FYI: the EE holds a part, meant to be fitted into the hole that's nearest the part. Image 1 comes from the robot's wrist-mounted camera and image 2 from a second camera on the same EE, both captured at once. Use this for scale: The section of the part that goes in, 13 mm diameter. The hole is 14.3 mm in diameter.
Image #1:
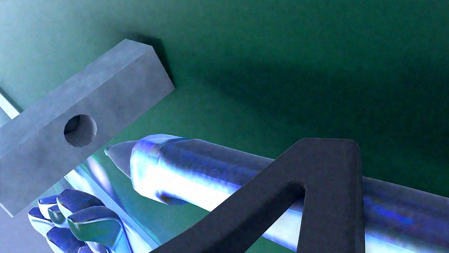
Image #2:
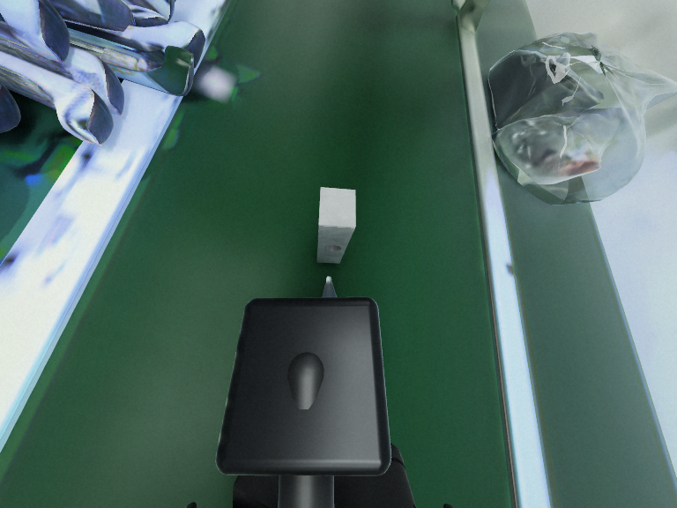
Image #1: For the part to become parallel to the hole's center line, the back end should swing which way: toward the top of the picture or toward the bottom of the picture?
down
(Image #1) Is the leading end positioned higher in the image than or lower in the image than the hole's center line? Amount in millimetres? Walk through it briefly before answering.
Leading end at (107, 149), hole at (80, 130)
Gap along the axis ≈ 23.7 mm
Pushed straight in, it lands at (84, 133)
Its miss has a component of 3.5 px toward the bottom of the picture
Scale that way ≈ 2.23 px/mm
Offset = 3.5 / 2.23 = 1.6 mm
Final answer: 1.6 mm lower
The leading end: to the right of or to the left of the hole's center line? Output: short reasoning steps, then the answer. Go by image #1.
Leading end at (107, 149), hole at (80, 130)
Gap along the axis ≈ 23.7 mm
Pushed straight in, it lands at (84, 133)
Its miss has a component of 3.9 px right
Scale that way ≈ 2.32 px/mm
Offset = 3.9 / 2.32 = 1.7 mm
Final answer: right
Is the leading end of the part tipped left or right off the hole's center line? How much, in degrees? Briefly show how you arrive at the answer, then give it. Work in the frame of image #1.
Leading end at (107, 149)
50 mm back along its center line: (184, 174)
If it were straight, that would be at (172, 196)
The difference has a component of 14.5 px right
At about 2.85 px/mm, that's 14.5 / 2.85 = 5.1 mm
Its back end leans asin(5.1 / 50) = 6° that way, so its leading end points left
Final answer: 6° left
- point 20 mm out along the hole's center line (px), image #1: (99, 144)
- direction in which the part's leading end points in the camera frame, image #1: [-0.66, -0.12, 0.74]
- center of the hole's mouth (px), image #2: (332, 248)
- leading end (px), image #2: (328, 276)
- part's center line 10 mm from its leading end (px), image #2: (329, 289)
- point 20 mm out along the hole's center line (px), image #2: (331, 271)
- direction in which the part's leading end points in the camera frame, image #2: [-0.02, -0.99, 0.15]
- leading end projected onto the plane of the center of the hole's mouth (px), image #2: (329, 248)
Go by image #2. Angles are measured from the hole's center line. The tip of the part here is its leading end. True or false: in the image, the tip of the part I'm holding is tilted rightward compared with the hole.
False
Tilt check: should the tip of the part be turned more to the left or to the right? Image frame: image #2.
right
